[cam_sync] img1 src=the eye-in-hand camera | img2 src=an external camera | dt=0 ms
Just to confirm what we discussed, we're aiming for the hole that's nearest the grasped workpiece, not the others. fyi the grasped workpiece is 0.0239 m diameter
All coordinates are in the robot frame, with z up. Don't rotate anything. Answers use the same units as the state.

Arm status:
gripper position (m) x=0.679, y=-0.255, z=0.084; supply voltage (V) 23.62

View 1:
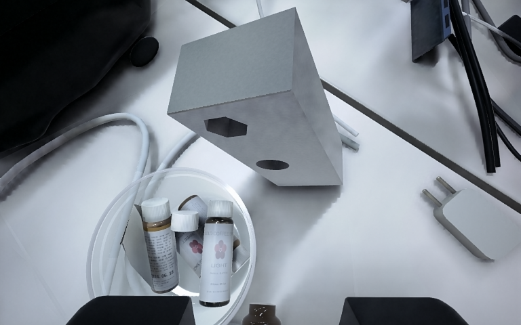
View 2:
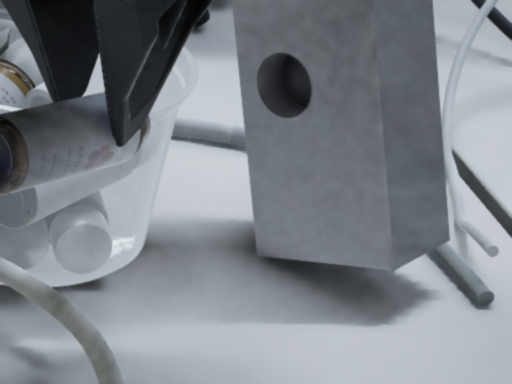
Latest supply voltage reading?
23.62 V
